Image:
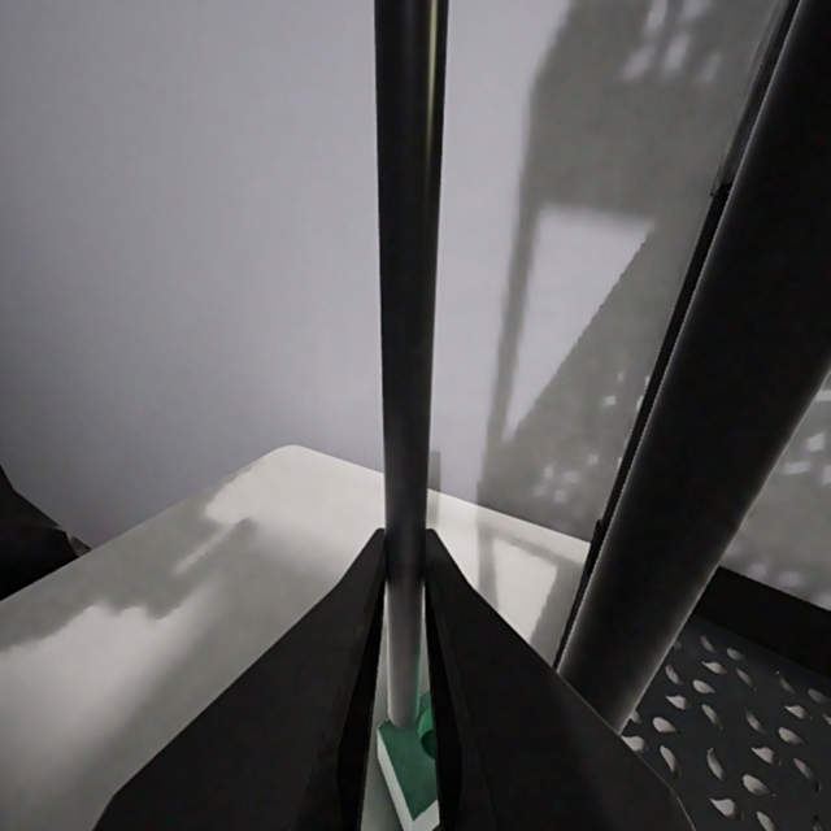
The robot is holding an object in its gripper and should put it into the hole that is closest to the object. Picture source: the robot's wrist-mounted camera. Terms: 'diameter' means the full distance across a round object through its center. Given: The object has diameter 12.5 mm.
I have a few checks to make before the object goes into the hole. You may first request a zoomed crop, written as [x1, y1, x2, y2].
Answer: [310, 630, 480, 800]
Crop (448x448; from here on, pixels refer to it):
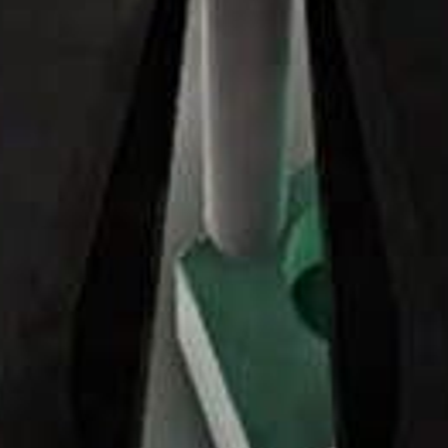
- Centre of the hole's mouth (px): [341, 269]
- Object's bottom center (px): [245, 211]
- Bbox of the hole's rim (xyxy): [286, 200, 398, 346]
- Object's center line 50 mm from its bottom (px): [247, 4]
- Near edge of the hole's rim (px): [338, 346]
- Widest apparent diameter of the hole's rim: 148 px
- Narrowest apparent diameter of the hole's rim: 111 px
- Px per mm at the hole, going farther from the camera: 8.0
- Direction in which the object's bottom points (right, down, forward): [-0.02, 0.92, 0.39]
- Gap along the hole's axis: 12 mm
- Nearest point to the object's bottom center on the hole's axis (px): [346, 229]
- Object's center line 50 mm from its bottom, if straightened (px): [251, 13]
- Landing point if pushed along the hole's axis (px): [244, 251]
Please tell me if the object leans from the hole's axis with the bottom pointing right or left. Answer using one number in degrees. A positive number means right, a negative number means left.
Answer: 1
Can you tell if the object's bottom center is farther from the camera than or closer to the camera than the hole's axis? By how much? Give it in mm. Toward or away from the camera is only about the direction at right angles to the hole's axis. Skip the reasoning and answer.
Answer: 0 mm
